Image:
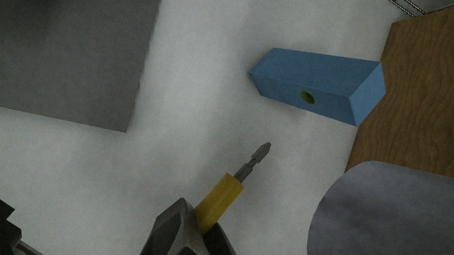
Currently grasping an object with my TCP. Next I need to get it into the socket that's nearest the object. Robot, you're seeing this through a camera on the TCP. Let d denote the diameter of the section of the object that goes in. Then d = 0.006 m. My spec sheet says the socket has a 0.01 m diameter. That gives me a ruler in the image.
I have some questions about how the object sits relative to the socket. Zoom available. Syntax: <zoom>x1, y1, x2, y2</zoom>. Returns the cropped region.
<zoom>220, 60, 340, 180</zoom>
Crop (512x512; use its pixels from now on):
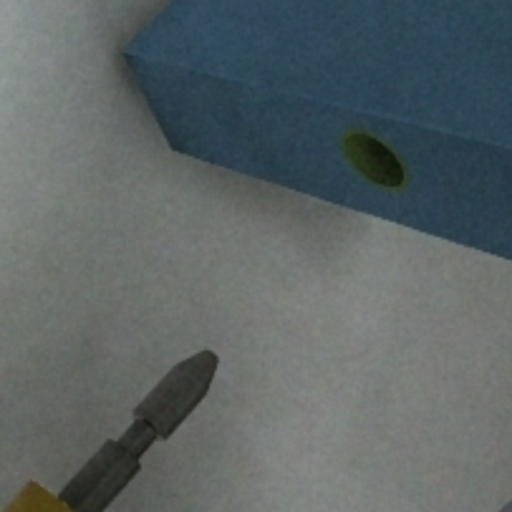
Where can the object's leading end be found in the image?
(213, 354)
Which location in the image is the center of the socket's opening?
(374, 160)
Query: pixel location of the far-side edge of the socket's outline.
(362, 173)
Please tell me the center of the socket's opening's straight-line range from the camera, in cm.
18.9 cm
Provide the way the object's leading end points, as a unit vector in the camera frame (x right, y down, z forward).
[0.67, -0.71, 0.21]
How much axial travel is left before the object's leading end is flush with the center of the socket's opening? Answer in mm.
37.3 mm
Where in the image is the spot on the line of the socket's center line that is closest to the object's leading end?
(205, 340)
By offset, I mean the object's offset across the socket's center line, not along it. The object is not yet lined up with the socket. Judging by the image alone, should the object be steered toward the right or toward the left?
Toward the left
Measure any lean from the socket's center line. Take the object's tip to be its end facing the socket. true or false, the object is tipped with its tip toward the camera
true
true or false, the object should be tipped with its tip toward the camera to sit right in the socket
false
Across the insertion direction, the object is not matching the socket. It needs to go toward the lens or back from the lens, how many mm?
Toward the lens, 1.9 mm.
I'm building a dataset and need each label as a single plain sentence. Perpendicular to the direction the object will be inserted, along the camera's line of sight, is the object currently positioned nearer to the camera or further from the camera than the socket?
It is positioned further from the camera.
